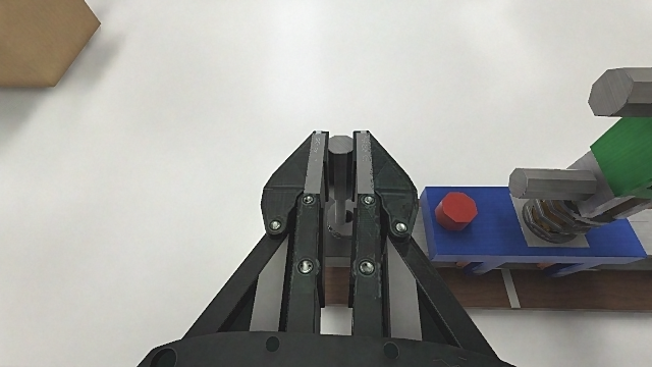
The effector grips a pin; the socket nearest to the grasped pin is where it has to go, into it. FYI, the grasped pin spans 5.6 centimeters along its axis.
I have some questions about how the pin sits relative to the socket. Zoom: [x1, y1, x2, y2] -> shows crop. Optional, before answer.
[280, 170, 390, 280]
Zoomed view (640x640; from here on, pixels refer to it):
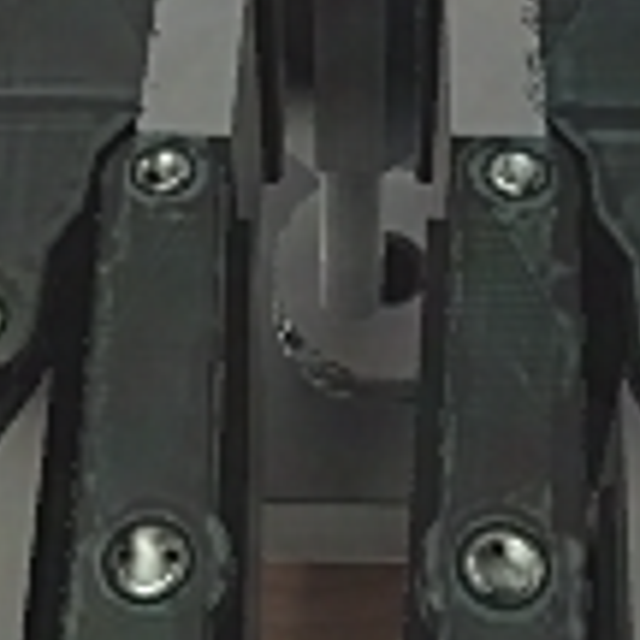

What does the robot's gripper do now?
Swing the pin's rear end 16.9 degrees toward the camera, pivoting on its leading end. Move the pin 3.5 mm right and 5.5 mm away from the camera. Then slide it straight in.
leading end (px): (351, 303)
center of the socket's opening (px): (387, 269)
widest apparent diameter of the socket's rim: 70 px
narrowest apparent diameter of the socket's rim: 64 px
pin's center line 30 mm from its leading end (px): (351, 87)
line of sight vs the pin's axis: 39.0 degrees
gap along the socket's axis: 3.5 mm
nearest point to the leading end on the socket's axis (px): (388, 255)
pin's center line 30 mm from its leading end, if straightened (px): (356, 169)
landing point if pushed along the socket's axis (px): (350, 316)
